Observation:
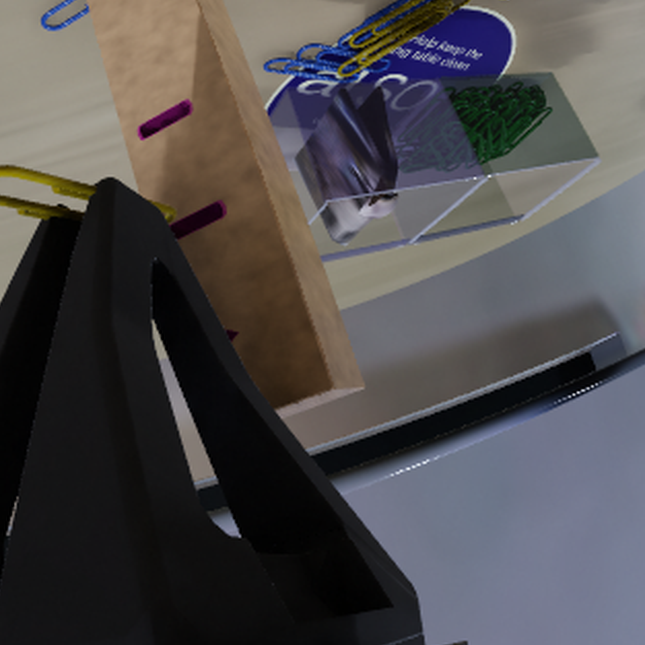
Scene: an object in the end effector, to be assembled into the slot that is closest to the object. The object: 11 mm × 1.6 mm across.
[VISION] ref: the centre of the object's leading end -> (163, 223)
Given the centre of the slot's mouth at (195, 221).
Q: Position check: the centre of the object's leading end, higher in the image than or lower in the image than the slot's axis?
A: Lower

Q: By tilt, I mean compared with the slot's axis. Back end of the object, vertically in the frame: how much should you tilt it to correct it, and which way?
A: 5°, up

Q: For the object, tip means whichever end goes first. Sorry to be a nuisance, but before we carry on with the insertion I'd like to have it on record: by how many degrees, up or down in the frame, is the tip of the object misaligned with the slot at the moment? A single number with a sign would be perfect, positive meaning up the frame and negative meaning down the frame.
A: +5°
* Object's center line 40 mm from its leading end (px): (20, 192)
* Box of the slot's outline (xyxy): [169, 203, 223, 239]
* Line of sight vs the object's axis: 32°
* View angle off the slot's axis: 31°
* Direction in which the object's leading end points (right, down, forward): [0.50, 0.12, 0.86]
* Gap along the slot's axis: 11 mm
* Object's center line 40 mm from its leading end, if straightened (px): (21, 168)
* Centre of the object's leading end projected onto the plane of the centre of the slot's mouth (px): (192, 234)
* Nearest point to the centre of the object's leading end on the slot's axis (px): (167, 209)
